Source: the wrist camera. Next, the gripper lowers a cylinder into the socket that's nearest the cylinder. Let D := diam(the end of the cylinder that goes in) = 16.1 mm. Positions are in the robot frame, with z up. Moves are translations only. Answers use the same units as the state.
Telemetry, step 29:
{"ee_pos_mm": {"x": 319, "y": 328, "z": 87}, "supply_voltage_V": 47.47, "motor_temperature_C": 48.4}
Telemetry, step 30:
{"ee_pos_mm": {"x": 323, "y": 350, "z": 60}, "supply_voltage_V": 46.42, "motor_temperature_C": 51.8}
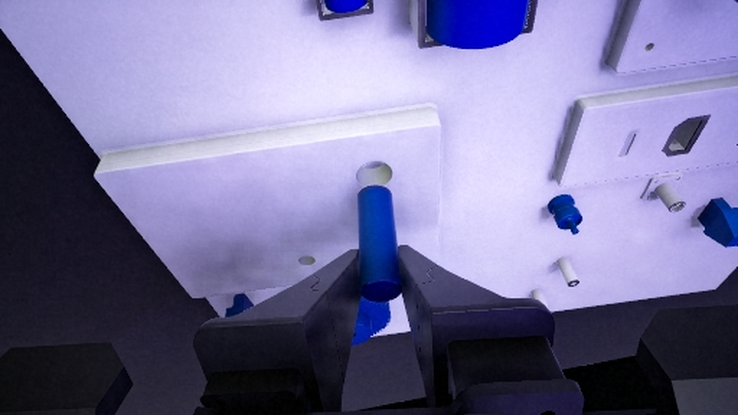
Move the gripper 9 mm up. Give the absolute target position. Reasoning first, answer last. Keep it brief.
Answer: Now at {"x": 323, "y": 350, "z": 60}
Move by {"x": 0, "y": 0, "z": 9}
x: 323 + 0 = 323
y: 350 + 0 = 350
z: 60 + 9 = 69
Final answer: {"x": 323, "y": 350, "z": 69}
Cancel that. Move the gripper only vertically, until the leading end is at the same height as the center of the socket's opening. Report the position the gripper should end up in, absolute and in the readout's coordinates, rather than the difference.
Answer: {"x": 323, "y": 350, "z": 51}
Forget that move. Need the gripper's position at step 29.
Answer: {"x": 319, "y": 328, "z": 87}
